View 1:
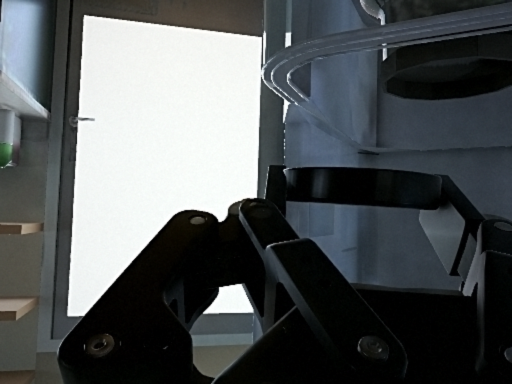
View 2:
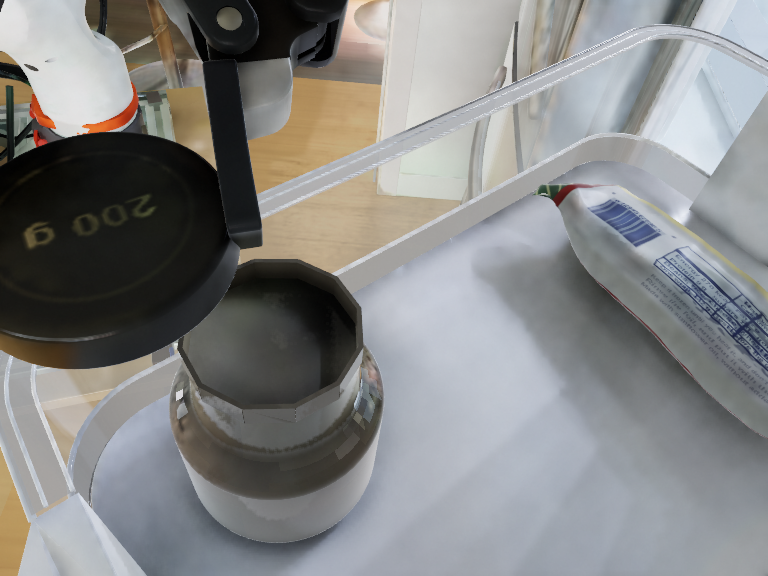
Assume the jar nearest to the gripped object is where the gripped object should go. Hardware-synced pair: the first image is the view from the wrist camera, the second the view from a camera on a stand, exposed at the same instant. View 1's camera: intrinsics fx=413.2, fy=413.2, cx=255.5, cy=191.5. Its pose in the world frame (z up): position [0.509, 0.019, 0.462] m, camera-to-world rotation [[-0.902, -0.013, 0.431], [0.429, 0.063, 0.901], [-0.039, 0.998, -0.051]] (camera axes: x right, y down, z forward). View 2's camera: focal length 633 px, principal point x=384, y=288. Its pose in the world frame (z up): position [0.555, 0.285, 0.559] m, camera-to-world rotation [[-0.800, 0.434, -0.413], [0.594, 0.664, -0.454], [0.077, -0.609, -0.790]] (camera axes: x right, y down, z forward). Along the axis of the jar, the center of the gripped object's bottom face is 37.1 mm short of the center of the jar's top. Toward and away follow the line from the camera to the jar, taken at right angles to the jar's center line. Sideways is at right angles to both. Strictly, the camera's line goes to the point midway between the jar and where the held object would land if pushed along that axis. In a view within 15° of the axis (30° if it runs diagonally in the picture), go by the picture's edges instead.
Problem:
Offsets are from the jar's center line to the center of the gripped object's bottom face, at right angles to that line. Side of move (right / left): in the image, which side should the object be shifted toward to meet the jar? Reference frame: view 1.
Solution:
Right
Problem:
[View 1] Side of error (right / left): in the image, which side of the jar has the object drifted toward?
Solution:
Left
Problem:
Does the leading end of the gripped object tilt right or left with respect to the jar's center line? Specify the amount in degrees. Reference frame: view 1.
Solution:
2° right
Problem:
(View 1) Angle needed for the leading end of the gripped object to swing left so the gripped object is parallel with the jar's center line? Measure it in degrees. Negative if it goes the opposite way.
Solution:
2
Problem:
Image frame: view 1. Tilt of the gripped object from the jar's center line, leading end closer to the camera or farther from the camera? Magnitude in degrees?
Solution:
1° closer
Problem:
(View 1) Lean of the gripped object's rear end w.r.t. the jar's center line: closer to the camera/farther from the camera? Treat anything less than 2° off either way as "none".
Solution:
none
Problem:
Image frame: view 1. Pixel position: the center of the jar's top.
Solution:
x=450, y=82
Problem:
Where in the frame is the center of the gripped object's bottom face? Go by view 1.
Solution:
x=358, y=174
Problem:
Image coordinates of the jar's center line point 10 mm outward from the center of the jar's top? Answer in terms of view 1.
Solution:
x=449, y=108
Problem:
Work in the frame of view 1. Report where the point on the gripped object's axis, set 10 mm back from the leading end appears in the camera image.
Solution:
x=356, y=200
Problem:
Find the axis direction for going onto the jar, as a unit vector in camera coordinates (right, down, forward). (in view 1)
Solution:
[0.04, -1.00, 0.05]
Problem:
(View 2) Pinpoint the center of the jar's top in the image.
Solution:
x=272, y=327
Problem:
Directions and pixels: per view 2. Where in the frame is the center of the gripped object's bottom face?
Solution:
x=108, y=255
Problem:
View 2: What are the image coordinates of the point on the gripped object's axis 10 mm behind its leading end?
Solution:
x=94, y=226
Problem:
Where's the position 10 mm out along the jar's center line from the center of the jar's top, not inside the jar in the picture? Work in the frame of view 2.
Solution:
x=270, y=306
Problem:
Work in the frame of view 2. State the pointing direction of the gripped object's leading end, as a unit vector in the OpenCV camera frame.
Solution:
[-0.06, 0.58, 0.81]
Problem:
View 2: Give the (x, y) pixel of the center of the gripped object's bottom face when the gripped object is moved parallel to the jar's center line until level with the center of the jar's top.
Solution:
x=144, y=343
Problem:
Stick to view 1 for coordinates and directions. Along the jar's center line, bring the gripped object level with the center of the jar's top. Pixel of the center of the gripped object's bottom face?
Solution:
x=360, y=79
